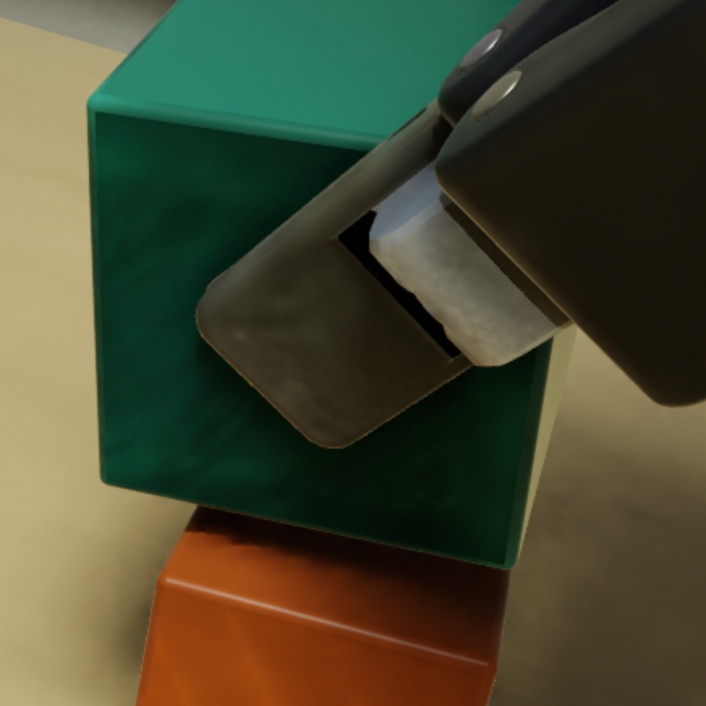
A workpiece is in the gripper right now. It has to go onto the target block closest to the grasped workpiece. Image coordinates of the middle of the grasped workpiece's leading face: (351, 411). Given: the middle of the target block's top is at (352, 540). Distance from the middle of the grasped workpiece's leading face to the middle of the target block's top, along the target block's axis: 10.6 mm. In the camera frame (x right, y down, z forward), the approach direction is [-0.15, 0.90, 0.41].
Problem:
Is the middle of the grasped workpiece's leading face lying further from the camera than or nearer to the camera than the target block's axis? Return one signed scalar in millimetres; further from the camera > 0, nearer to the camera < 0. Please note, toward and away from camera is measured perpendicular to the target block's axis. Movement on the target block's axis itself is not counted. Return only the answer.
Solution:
14
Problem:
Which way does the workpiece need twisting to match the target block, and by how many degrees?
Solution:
Counterclockwise, 3°
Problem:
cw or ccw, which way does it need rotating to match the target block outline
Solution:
ccw
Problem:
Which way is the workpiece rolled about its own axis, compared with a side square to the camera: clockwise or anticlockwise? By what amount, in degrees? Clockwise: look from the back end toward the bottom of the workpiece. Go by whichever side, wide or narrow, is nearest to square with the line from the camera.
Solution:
11° clockwise
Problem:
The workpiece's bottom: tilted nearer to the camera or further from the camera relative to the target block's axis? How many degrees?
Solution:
11° further
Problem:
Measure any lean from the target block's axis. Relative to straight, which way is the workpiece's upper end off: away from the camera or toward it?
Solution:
Its upper end is off toward the camera.
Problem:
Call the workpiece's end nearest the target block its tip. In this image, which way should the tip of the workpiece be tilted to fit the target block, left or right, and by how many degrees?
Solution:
Left, 6 degrees
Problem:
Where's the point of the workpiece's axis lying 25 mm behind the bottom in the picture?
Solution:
(365, 236)
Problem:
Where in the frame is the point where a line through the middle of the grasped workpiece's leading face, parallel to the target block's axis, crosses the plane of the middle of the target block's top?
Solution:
(334, 484)
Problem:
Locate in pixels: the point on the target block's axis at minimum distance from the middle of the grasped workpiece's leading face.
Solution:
(370, 463)
